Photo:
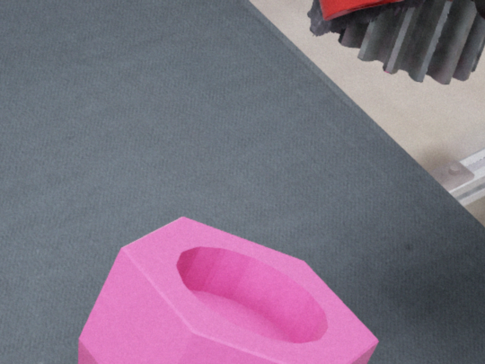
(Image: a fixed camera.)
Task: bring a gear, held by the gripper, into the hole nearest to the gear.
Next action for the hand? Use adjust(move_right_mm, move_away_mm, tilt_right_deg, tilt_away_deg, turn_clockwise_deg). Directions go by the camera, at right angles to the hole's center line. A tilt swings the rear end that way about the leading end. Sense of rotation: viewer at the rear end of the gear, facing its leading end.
adjust(-6.2, -24.3, 6, 6, 0)
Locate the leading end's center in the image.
(402, 46)
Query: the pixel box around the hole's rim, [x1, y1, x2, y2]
[177, 247, 328, 343]
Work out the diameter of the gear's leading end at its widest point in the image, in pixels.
151 px
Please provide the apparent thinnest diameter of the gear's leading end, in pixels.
58 px
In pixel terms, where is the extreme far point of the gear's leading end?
(413, 21)
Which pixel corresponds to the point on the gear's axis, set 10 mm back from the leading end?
(413, 15)
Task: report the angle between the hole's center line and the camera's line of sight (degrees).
65.8°
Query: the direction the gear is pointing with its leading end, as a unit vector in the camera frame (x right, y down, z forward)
[-0.28, 0.83, 0.48]
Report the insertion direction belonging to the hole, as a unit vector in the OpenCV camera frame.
[-0.40, 0.83, 0.38]
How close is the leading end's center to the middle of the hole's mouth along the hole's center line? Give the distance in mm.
77.0 mm
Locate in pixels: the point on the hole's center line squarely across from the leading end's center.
(370, 59)
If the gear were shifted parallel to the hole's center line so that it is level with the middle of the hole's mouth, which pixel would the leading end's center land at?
(287, 273)
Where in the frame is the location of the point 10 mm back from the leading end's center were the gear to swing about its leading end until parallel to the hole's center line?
(418, 15)
